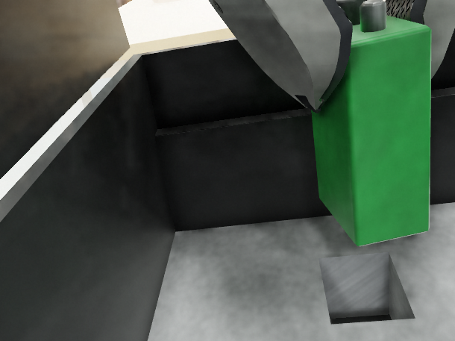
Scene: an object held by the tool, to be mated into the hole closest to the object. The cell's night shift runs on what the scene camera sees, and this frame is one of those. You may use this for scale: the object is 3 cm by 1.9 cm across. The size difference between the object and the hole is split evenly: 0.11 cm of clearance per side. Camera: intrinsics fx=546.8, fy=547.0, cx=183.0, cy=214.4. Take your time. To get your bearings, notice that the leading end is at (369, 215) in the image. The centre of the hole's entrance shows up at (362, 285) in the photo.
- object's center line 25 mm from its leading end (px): (365, 128)
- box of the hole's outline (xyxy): [318, 251, 416, 324]
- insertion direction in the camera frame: [0.18, 0.88, 0.45]
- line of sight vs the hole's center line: 54 deg
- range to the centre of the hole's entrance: 16.5 cm
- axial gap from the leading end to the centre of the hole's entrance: 2.1 cm
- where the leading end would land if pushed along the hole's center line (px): (372, 277)
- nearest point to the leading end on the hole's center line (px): (359, 222)
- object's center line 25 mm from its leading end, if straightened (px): (367, 127)

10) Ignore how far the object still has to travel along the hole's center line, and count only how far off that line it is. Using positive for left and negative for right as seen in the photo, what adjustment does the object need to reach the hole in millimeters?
+3 mm

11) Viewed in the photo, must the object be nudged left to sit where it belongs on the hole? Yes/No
Yes

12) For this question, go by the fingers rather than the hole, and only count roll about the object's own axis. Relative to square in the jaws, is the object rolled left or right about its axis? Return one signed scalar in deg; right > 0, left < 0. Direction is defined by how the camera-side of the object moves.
2

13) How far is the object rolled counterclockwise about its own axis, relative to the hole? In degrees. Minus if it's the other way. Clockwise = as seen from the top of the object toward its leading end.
12

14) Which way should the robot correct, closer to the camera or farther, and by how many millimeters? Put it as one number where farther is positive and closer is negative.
-4 mm

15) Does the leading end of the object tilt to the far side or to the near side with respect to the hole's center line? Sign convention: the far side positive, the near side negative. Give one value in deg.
0

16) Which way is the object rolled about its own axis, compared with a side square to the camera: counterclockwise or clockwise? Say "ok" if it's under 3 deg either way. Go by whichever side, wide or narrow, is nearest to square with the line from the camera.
counterclockwise
